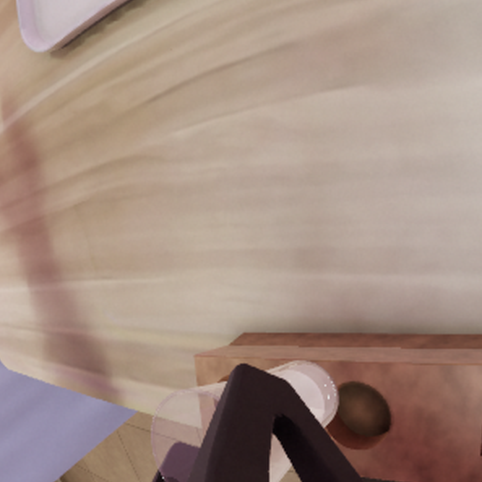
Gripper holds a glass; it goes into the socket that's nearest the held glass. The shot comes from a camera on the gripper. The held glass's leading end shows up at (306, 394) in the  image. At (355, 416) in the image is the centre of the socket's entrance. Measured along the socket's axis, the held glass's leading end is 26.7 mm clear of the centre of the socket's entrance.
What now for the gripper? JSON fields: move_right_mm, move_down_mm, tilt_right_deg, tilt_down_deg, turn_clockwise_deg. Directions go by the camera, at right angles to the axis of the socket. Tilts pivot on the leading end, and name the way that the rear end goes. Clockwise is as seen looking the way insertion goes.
{"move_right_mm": 8.9, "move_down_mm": 15.5, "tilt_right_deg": -2, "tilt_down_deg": 0, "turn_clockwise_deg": 0}
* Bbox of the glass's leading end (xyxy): [275, 359, 340, 428]
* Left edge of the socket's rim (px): (322, 410)
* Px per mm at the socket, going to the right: 2.4
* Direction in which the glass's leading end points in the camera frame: [0.52, -0.14, 0.84]
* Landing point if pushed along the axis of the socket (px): (336, 375)
